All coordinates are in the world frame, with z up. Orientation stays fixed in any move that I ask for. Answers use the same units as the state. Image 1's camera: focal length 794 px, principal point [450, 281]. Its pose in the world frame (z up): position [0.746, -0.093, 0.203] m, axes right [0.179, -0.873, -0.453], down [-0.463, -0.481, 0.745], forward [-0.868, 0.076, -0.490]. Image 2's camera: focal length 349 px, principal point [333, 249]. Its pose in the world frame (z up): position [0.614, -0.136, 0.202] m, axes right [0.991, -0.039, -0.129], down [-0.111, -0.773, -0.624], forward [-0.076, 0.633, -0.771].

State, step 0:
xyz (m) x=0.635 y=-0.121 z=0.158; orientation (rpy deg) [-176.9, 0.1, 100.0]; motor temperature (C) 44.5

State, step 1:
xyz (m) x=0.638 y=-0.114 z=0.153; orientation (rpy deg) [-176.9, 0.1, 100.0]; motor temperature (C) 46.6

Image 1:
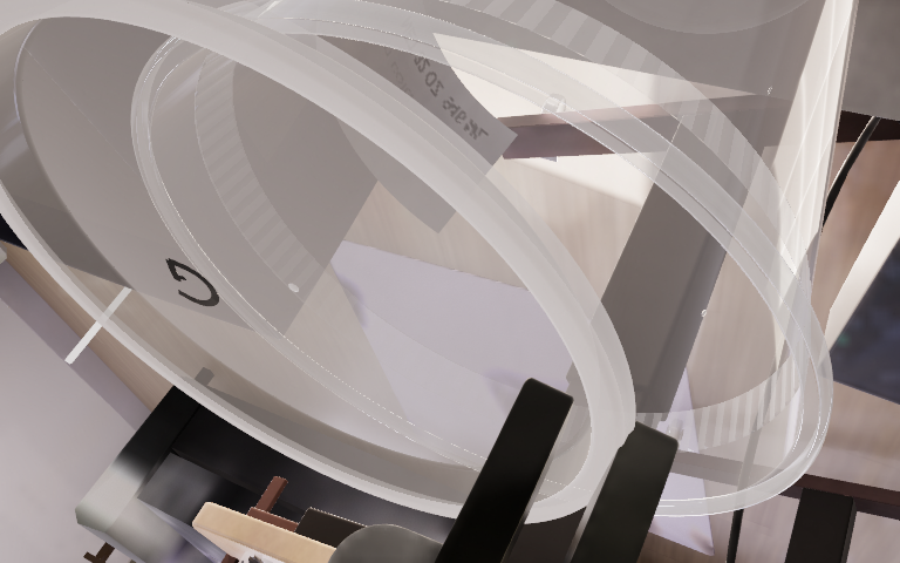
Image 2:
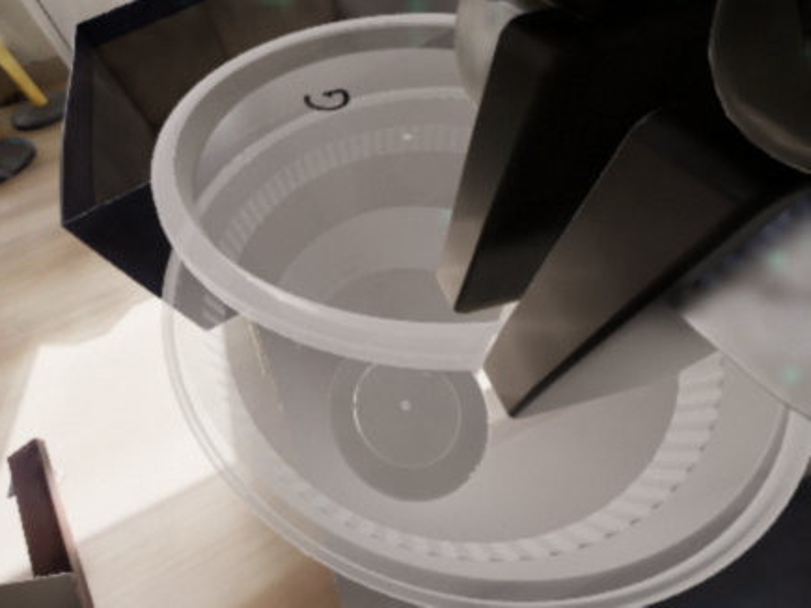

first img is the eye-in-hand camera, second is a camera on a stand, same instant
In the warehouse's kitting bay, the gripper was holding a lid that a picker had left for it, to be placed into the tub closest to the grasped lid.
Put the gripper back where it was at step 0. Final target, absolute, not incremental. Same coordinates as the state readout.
x=0.635 y=-0.121 z=0.158
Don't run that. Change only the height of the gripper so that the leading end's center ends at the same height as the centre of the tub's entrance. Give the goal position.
x=0.638 y=-0.114 z=0.147
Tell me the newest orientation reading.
[-176.9, 0.1, 100.0]
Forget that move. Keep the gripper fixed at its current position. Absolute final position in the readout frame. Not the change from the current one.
x=0.638 y=-0.114 z=0.153
